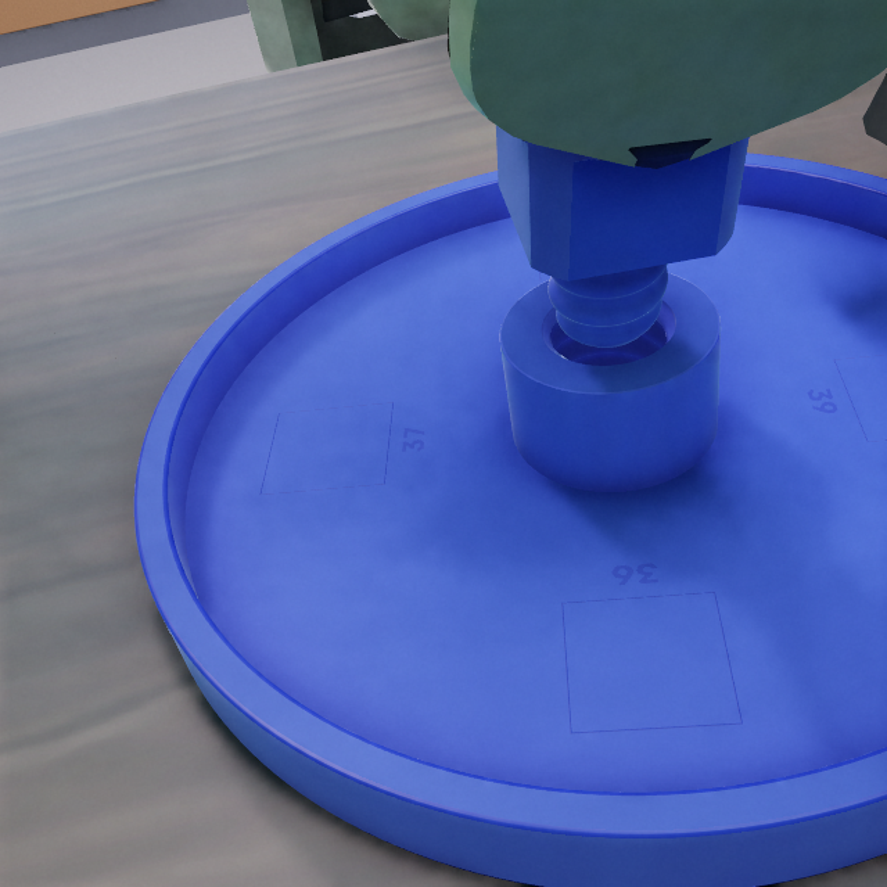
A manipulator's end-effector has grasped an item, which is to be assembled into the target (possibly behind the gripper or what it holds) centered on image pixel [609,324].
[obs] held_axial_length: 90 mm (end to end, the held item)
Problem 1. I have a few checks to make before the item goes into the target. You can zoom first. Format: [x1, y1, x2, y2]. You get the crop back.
[500, 120, 830, 450]
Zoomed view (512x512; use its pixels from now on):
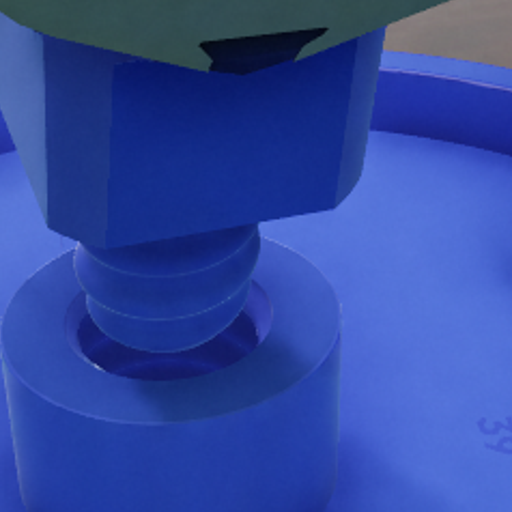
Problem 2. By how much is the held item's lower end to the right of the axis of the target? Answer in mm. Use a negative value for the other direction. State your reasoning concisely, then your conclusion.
Bottom at [159, 312], target at [170, 316]
Gap along the axis ≈ 3.8 mm
Pushed straight in, it lands at [160, 336]
Its miss has a component of 10.7 px left
Scale that way ≈ 7.96 px/mm
Offset = 10.7 / 7.96 = 1.3 mm
Answer: -1.3
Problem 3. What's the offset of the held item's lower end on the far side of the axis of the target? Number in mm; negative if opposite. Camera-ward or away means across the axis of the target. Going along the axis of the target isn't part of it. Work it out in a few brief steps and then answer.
Bottom at [159, 312], target at [170, 316]
Gap along the axis ≈ 3.8 mm
Pushed straight in, it lands at [160, 336]
Its miss has a component of 19.5 px to the near side
Scale that way ≈ 4.64 px/mm
Offset = 19.5 / 4.64 = 4.2 mm
Answer: -4.2
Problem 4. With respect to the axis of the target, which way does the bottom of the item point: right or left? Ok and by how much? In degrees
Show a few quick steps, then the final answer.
Bottom at [159, 312]
30 mm back along its center line: [170, 107]
If it were straight, that would be at [145, 94]
The difference has a component of 24.0 px right
At about 9.06 px/mm, that's 24.0 / 9.06 = 2.6 mm
Its top leans asin(2.6 / 30) = 5° that way, so its bottom points left
Answer: left, 5°
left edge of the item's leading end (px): [87, 312]
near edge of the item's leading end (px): [161, 360]
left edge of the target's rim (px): [68, 324]
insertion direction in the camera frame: [0.15, 0.74, 0.65]
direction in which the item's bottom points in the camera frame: [0.07, 0.68, 0.73]
